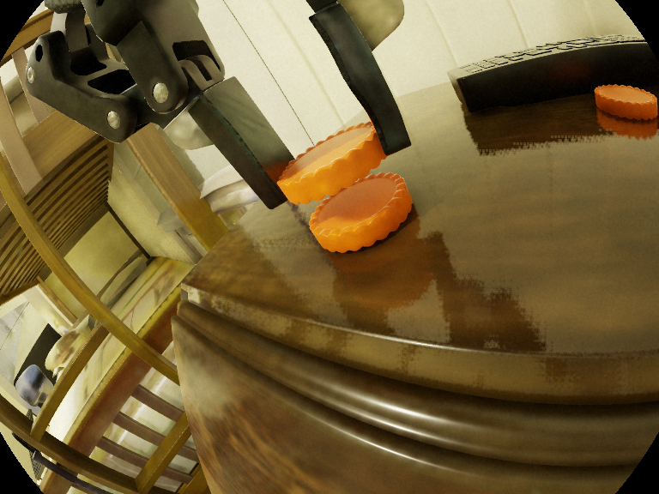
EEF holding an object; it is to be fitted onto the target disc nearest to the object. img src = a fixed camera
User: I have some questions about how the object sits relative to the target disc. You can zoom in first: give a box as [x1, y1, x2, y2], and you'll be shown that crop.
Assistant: [230, 80, 460, 310]
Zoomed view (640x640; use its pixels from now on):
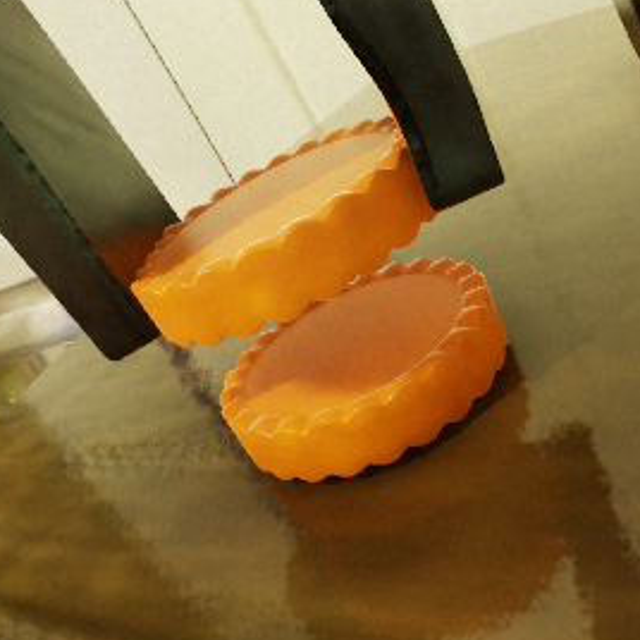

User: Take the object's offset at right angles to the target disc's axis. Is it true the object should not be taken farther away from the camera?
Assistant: No

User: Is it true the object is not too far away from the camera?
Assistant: Yes

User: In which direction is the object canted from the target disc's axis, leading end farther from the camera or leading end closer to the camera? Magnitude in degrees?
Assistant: 1 deg farther

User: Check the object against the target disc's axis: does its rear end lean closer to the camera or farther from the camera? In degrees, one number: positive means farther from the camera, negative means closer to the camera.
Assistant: -1

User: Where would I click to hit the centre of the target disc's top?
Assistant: x=346, y=333

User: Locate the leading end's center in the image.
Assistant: x=300, y=250

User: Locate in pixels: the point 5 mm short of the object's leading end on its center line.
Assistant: x=275, y=208

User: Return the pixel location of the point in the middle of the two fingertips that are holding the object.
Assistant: x=297, y=232

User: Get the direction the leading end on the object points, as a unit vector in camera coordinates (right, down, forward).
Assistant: [0.49, 0.71, 0.51]

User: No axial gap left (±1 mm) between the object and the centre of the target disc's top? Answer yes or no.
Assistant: no

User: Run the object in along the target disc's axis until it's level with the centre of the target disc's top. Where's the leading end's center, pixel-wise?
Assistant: x=348, y=339

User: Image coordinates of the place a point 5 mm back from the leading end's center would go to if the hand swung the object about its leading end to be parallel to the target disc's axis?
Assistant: x=276, y=208
